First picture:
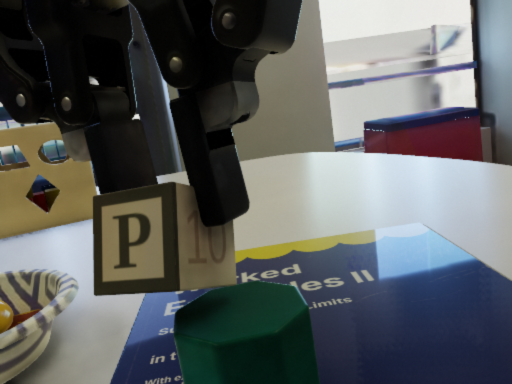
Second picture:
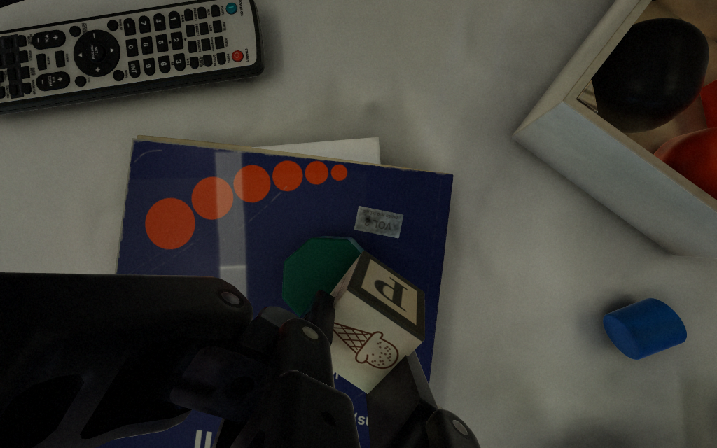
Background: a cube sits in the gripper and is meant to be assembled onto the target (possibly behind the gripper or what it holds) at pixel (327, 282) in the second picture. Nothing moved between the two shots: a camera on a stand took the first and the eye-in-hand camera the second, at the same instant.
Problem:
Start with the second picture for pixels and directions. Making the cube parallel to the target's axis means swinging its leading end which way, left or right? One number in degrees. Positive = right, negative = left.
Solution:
-8

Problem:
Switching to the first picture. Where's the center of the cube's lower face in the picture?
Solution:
[168, 290]

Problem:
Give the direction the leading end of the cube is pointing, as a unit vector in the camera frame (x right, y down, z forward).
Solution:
[0.07, 0.98, -0.17]

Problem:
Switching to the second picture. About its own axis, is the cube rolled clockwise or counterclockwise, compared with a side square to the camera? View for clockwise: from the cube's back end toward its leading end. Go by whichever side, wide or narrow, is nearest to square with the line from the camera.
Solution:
Clockwise

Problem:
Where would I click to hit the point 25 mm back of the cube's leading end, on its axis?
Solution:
[361, 337]

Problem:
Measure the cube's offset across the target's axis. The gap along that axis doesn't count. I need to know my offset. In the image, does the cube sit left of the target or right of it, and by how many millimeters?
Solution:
Right of it, 19.1 mm

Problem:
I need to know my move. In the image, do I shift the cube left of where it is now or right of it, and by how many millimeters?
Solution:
Left of it, 19.1 mm

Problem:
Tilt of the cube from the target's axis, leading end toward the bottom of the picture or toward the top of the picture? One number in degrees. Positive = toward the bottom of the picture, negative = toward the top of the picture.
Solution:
-21

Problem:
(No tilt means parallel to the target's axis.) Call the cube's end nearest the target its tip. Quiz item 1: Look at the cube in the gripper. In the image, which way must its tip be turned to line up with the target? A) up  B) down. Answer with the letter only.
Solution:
B

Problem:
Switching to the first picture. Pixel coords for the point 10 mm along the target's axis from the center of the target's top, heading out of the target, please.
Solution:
[233, 275]

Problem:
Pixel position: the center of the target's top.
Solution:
[239, 307]

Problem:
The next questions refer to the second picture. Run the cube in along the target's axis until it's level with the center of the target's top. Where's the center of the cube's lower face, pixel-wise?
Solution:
[372, 294]

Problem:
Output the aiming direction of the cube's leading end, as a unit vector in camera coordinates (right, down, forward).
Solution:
[0.18, -0.33, 0.93]

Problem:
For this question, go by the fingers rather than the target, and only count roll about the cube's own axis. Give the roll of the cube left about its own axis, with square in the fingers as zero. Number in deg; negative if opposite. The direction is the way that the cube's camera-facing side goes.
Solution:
0

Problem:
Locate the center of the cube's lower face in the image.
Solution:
[372, 297]

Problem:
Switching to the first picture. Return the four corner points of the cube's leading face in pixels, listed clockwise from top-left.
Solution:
[92, 296], [162, 289], [237, 285], [176, 291]

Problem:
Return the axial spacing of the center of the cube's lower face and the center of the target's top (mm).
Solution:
7.8 mm

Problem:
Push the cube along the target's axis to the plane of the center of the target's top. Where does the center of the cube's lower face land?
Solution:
[173, 314]

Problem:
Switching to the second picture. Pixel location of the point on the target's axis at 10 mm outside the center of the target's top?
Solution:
[323, 286]

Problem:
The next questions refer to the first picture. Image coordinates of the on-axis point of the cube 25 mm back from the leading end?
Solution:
[165, 206]

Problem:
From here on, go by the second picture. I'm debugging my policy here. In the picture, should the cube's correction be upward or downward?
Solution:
Upward

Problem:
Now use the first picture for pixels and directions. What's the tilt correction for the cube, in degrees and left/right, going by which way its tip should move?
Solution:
8° right

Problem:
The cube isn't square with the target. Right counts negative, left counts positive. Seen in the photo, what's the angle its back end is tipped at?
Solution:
-8°
